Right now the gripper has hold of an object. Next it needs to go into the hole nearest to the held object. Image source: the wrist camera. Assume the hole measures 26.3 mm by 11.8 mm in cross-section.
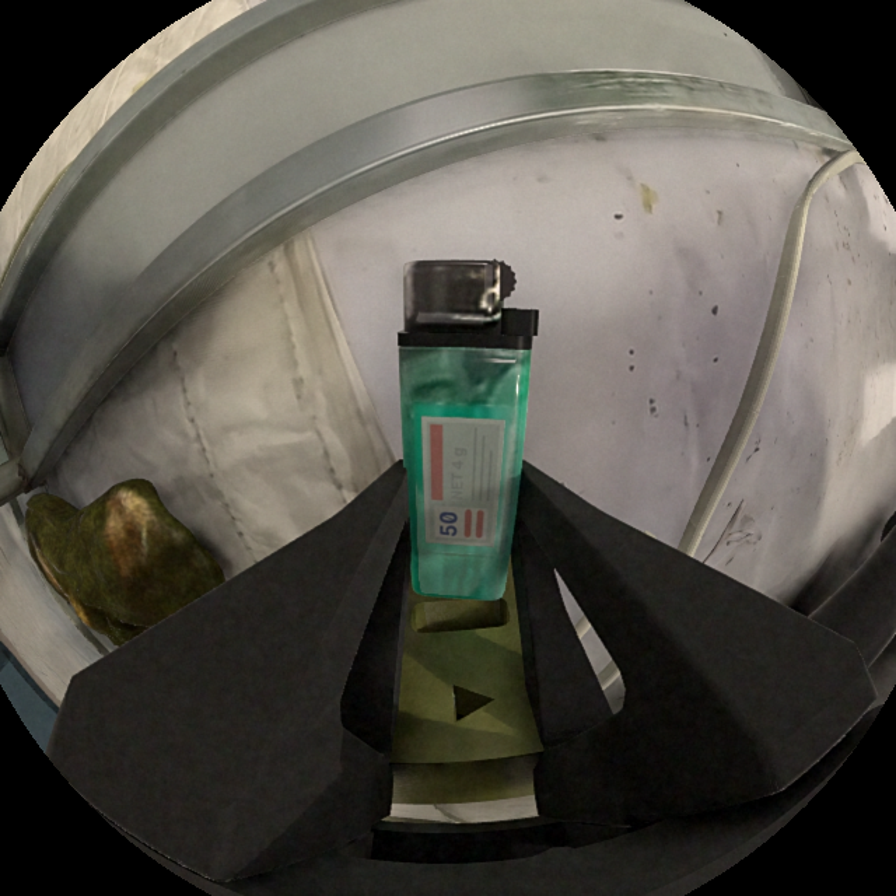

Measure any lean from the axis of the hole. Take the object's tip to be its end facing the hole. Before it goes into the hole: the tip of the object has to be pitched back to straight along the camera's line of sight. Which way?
Toward the lens
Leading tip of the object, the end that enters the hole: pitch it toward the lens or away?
Toward the lens
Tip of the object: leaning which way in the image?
Left
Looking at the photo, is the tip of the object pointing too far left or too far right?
It's pointing too far left.
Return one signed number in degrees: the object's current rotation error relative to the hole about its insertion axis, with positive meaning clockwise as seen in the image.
8
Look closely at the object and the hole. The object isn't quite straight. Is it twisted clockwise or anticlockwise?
clockwise
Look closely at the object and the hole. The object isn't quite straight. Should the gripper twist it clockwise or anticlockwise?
anticlockwise
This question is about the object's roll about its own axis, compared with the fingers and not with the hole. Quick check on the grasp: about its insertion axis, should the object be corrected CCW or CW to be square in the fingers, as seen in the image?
CCW
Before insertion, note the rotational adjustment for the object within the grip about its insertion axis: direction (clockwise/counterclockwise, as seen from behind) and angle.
Counterclockwise, 7°
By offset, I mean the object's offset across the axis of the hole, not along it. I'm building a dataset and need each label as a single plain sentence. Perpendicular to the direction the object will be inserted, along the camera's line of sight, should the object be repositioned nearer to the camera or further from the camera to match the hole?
It should be repositioned nearer to the camera.
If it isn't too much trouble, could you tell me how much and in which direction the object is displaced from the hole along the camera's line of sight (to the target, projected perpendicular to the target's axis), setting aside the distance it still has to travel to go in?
7 mm away from the camera
